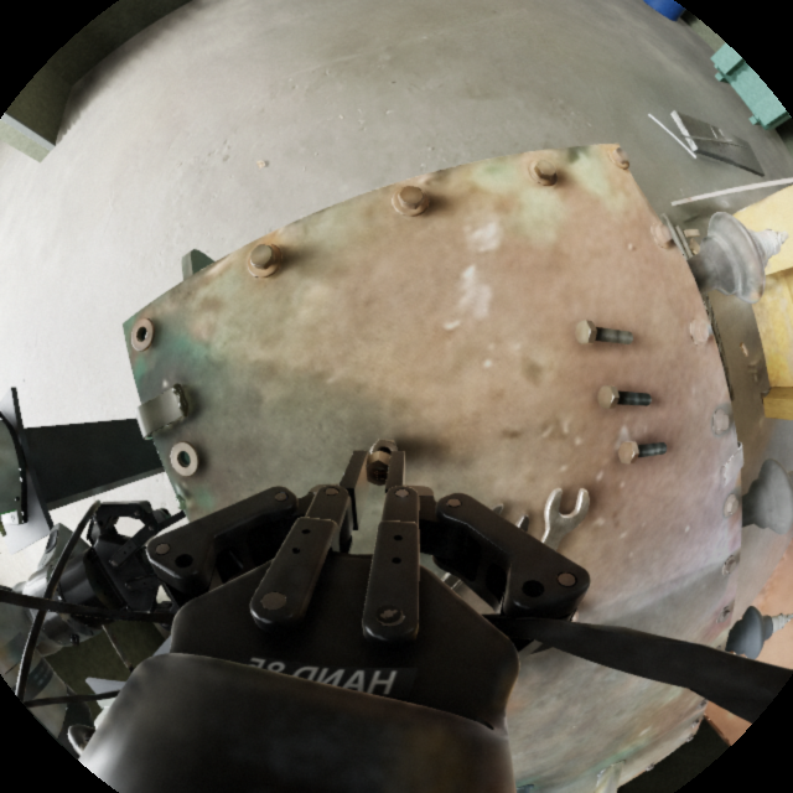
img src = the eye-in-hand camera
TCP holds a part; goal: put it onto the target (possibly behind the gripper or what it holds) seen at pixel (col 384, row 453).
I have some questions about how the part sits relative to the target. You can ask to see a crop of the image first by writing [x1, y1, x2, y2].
[310, 380, 440, 510]
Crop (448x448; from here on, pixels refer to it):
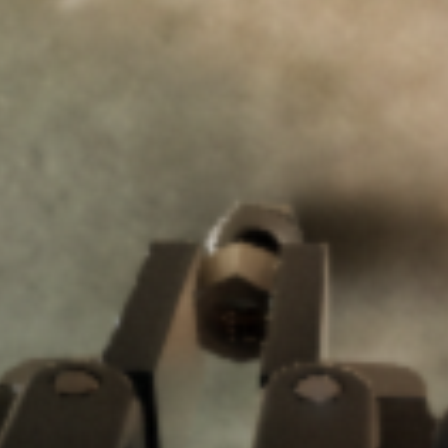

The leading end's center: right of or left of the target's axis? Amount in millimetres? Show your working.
Leading end at [243, 284], target at [257, 252]
Gap along the axis ≈ 17.9 mm
Pushed straight on, it lands at [245, 262]
Its miss has a component of 12.1 px left
Scale that way ≈ 6.29 px/mm
Offset = 12.1 / 6.29 = 1.9 mm
Answer: Left, 1.9 mm

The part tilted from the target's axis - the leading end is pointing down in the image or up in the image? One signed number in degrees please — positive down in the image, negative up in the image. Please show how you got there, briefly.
Leading end at [243, 284]
10 mm back along its center line: [236, 329]
If it were straight, that would be at [242, 299]
The difference has a component of 32.2 px down in the image
At about 7.12 px/mm, that's 32.2 / 7.12 = 4.5 mm
Its back end leans asin(4.5 / 10) = 27° that way, so its leading end points up in the image
Answer: -27

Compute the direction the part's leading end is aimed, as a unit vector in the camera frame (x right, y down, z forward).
[0.06, -0.45, 0.89]

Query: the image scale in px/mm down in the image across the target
6.2
